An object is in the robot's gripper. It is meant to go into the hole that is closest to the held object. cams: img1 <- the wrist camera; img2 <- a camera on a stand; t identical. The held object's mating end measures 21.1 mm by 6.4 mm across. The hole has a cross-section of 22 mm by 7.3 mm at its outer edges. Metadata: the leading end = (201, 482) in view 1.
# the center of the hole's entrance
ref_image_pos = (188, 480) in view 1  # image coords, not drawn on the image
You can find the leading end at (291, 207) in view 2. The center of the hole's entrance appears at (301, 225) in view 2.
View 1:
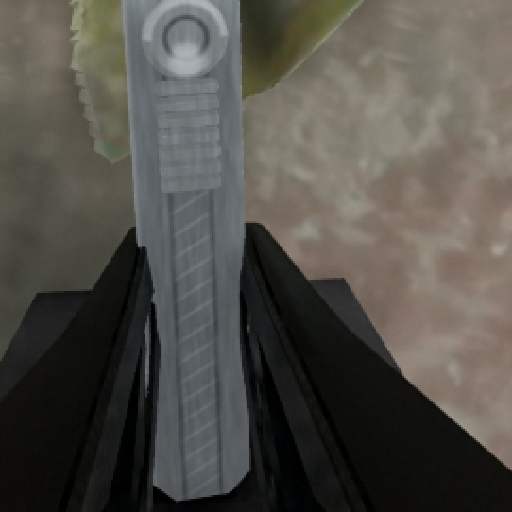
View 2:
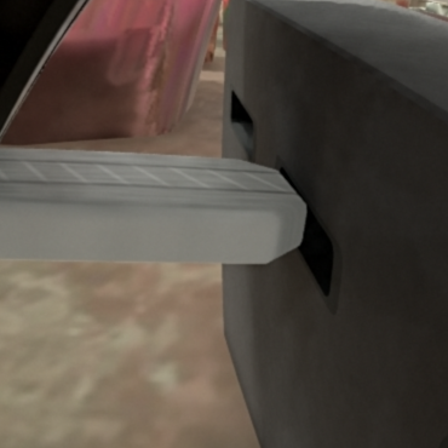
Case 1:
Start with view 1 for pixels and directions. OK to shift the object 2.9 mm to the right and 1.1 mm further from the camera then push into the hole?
Not yet. That move goes the wrong way. Tilt the object's back end 7° further from the camera, pivoting on its leading end. Twist it 6° clockwise, as seen from its back end. Move the object 2.9 mm to the left and 1.1 mm further from the camera. Then slide it straight in.
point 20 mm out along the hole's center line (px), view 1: (182, 392)
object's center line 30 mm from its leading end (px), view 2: (47, 197)
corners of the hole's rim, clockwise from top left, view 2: (280, 162), (335, 246), (328, 302), (277, 210)
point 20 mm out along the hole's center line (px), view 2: (136, 240)
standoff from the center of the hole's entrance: 0.6 mm
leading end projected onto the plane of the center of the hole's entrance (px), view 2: (295, 207)
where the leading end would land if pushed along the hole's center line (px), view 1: (201, 485)
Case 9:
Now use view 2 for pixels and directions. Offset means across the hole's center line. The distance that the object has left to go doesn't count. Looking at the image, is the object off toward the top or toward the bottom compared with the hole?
It's off toward the top of the image.
